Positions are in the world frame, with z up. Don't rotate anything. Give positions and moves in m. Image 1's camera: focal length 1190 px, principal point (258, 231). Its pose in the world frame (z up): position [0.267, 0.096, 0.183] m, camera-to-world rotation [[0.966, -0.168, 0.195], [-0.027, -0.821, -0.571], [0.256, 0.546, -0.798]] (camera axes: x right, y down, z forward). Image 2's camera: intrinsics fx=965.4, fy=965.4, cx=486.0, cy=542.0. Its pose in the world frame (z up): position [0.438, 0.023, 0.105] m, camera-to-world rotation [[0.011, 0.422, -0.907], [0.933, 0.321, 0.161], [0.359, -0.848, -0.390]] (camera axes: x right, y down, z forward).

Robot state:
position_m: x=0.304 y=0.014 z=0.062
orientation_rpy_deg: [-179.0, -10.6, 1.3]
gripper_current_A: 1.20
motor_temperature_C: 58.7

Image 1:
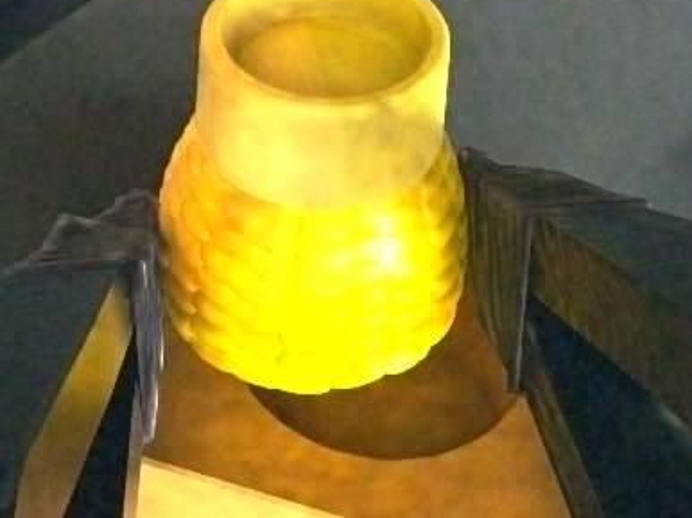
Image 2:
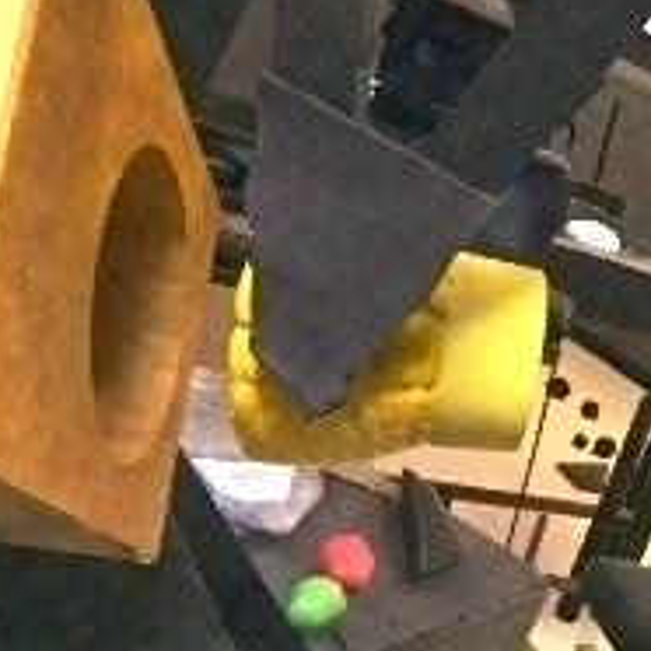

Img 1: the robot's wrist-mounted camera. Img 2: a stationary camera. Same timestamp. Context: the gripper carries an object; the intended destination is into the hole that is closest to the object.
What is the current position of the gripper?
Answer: x=0.304 y=0.014 z=0.062
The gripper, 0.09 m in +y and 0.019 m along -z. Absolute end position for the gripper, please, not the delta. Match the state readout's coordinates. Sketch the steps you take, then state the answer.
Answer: Now at x=0.304 y=0.014 z=0.062
Move by x=0.000 y=0.090 z=-0.019
x: 0.304 + 0.000 = 0.304
y: 0.014 + 0.090 = 0.104
z: 0.062 - 0.019 = 0.043
Answer: x=0.304 y=0.104 z=0.043
